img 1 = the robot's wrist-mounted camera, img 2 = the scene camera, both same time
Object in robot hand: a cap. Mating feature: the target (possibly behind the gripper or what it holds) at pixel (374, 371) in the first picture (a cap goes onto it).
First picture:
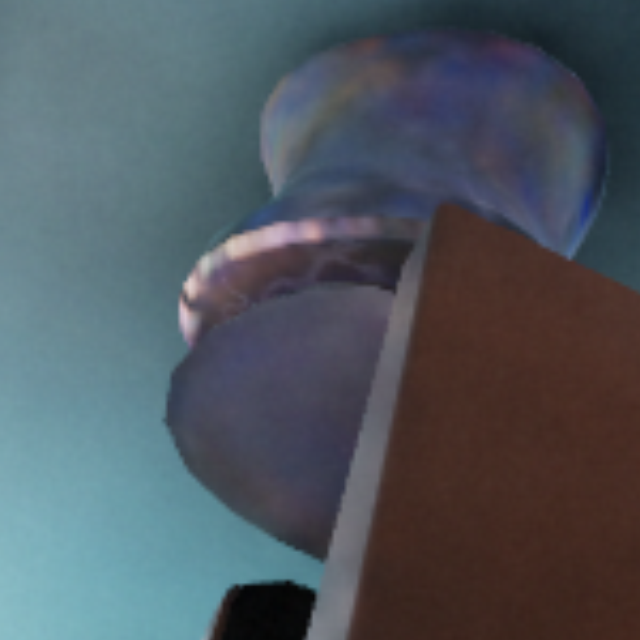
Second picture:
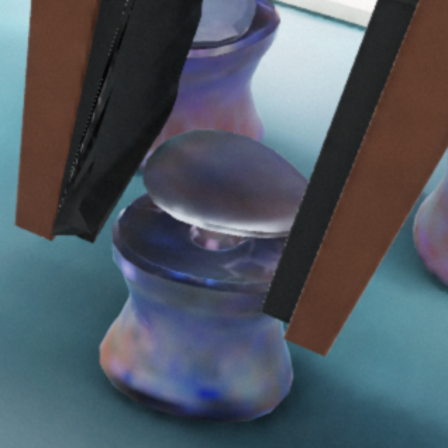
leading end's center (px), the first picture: (351, 430)
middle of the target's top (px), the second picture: (216, 226)
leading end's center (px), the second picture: (228, 187)
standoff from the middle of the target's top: 5 mm
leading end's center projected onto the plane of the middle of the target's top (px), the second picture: (222, 226)
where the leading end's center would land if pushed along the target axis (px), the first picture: (373, 362)
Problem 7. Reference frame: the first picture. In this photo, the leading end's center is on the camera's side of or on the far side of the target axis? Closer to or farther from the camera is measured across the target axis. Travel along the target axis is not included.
camera's side
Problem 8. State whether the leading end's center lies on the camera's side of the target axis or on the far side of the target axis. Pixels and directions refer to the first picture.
camera's side
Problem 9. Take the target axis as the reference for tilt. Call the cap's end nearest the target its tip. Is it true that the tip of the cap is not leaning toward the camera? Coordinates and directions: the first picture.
Yes
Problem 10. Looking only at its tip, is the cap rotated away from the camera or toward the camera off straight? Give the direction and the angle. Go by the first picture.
Away from the camera, 9°
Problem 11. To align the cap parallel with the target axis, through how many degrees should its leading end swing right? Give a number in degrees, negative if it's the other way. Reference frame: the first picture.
-3
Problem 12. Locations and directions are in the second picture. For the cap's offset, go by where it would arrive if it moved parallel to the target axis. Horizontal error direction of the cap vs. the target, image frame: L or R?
R
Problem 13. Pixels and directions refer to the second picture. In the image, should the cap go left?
Yes
